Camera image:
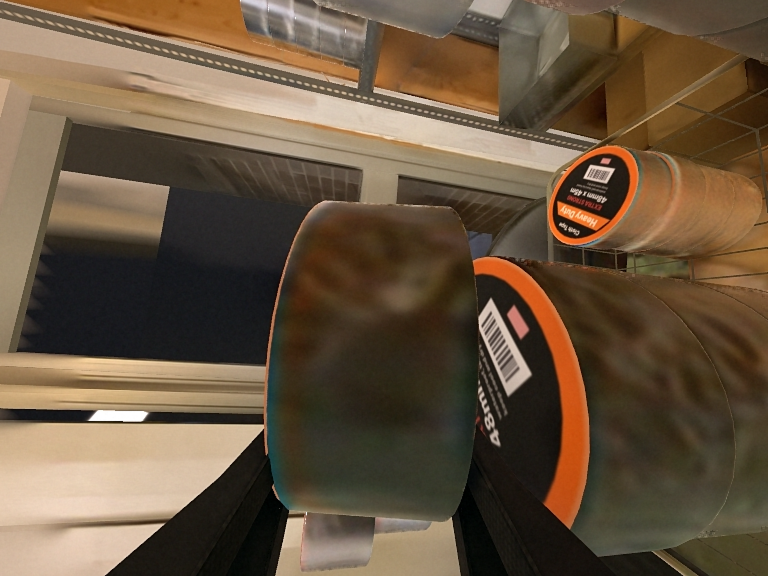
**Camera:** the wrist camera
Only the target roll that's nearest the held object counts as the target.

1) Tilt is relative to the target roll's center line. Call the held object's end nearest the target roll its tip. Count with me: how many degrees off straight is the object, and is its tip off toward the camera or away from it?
11 degrees, toward the camera.

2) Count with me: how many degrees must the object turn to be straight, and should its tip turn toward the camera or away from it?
11 degrees, away from the camera.

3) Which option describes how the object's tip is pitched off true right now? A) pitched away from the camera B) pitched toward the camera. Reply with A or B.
B

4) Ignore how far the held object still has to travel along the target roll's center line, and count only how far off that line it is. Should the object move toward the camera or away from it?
away

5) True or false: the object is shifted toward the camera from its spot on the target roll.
True

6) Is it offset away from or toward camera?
Toward

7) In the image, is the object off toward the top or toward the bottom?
Top

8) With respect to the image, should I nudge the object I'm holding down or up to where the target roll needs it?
down
